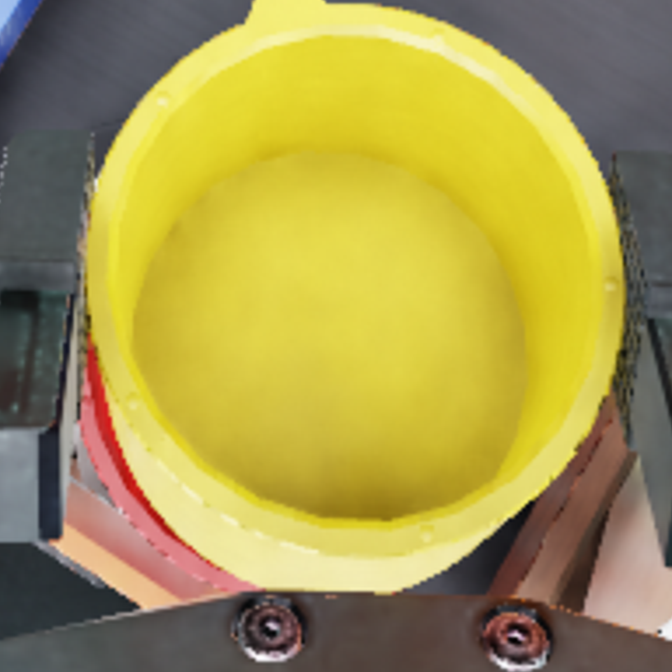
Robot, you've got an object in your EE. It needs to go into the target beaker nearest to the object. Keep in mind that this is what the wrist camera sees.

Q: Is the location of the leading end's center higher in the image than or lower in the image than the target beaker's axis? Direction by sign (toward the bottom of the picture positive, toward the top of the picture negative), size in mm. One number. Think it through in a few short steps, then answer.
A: Leading end at [326, 353], target beaker at [307, 352]
Gap along the axis ≈ 18.5 mm
Pushed straight in, it lands at [320, 329]
Its miss has a component of 23.4 px toward the top of the picture
Scale that way ≈ 8.95 px/mm
Offset = 23.4 / 8.95 = 2.6 mm
Answer: -2.6
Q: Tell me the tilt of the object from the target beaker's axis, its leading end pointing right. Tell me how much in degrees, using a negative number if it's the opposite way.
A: -1
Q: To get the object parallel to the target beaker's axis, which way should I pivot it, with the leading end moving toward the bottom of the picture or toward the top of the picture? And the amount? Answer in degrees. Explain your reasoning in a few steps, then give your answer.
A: Leading end at [326, 353]
30 mm back along its center line: [344, 293]
If it were straight, that would be at [340, 403]
The difference has a component of 108.2 px toward the top of the picture
At about 11.23 px/mm, that's 108.2 / 11.23 = 9.6 mm
Its rear end leans asin(9.6 / 30) = 19° that way, so its leading end points toward the bottom of the picture
Answer: up, 19°
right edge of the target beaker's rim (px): [526, 353]
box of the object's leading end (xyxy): [105, 135, 550, 599]
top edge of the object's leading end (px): [319, 134]
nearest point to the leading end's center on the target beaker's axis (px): [312, 379]
